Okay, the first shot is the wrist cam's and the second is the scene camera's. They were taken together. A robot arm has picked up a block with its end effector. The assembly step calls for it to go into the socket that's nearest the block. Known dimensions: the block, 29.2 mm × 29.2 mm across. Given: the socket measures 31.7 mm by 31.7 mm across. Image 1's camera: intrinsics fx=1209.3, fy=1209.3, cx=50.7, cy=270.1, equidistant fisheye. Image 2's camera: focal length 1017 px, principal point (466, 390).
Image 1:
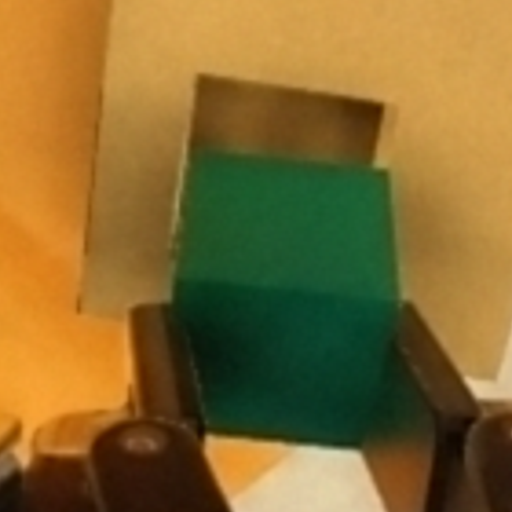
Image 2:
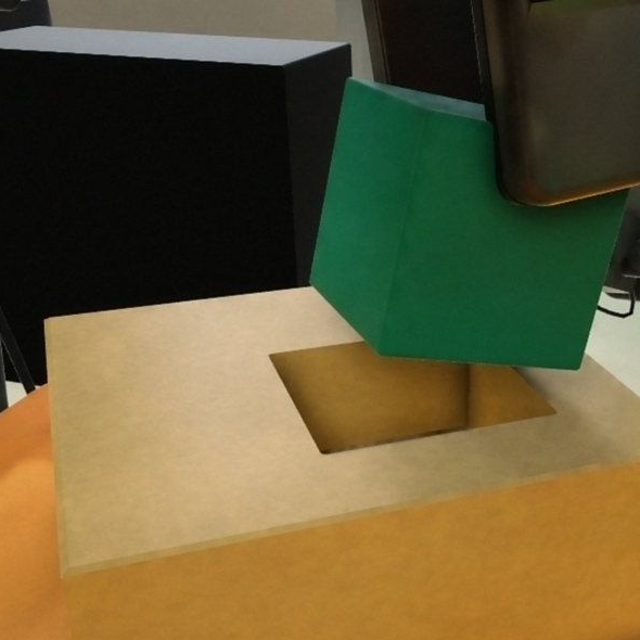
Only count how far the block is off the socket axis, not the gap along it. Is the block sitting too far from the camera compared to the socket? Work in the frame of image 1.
Yes

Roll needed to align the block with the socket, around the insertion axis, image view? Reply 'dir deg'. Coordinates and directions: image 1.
cw 3

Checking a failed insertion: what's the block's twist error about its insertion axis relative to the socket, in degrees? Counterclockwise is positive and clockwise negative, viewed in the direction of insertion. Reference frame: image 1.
3°

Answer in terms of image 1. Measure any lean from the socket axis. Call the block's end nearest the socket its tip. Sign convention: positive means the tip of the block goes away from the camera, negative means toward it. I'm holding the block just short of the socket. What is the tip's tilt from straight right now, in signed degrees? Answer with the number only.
-14

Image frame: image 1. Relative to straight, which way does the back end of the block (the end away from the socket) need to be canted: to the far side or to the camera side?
Camera side

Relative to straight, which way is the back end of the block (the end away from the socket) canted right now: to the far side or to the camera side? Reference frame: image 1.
Far side
